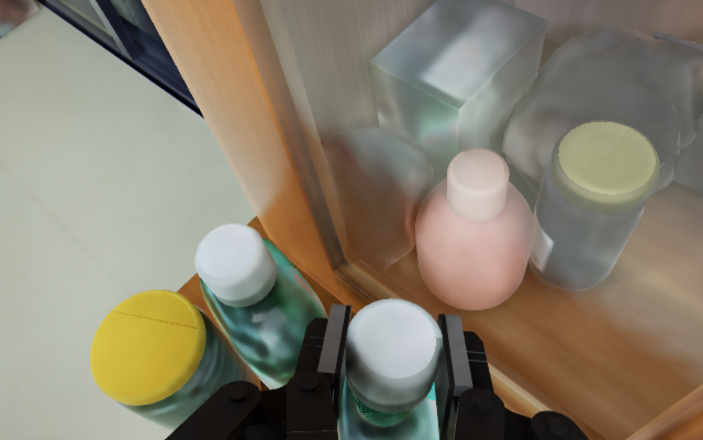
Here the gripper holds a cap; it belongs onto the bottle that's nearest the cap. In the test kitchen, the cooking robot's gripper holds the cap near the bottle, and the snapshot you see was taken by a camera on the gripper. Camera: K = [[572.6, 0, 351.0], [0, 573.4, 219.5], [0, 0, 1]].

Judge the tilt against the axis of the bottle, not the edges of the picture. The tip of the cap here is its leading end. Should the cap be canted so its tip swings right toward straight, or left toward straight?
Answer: Right

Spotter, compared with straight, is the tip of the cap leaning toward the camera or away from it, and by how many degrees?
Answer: Toward the camera, 1.6°

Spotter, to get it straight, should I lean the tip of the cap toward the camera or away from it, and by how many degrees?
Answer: Away from the camera, 1.6°

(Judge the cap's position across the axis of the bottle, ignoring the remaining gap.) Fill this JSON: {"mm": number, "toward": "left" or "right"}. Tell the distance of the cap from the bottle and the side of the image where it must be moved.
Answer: {"mm": 5.0, "toward": "left"}
